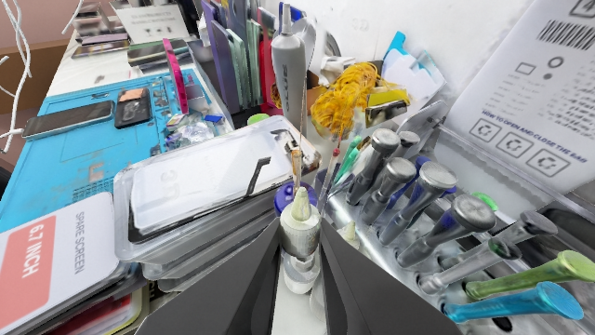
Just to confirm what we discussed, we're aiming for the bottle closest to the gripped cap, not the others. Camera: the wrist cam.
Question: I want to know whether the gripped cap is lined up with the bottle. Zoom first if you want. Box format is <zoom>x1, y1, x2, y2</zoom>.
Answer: <zoom>240, 160, 390, 310</zoom>
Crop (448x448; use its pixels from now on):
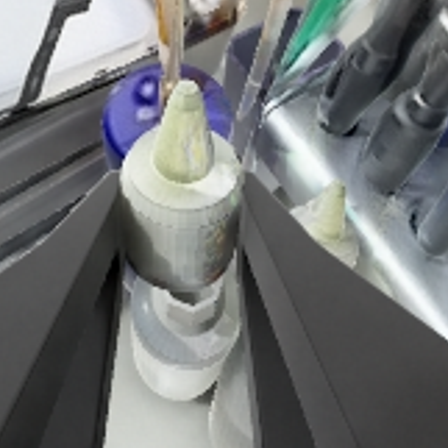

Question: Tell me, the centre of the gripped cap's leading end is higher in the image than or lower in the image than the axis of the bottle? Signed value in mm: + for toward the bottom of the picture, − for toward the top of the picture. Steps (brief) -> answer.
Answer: Bottom at (178, 240), bottle at (190, 276)
Gap along the axis ≈ 50.7 mm
Pushed straight on, it lands at (176, 304)
Its miss has a component of 28.1 px toward the bottom of the picture
Scale that way ≈ 3.94 px/mm
Offset = 28.1 / 3.94 = 7.1 mm
Final answer: 7.1

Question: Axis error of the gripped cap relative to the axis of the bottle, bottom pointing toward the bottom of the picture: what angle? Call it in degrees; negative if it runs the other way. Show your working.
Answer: Bottom at (178, 240)
30 mm back along its center line: (181, 126)
If it were straight, that would be at (179, 175)
The difference has a component of 53.0 px toward the top of the picture
At about 5.56 px/mm, that's 53.0 / 5.56 = 9.5 mm
Its upper end leans asin(9.5 / 30) = 18° that way, so its bottom points toward the bottom of the picture
Final answer: 18

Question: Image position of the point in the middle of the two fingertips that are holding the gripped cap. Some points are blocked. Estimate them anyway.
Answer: (181, 195)

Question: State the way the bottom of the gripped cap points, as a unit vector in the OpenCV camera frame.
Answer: [-0.01, 0.85, 0.53]

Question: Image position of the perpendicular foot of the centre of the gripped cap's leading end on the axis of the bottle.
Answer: (196, 205)
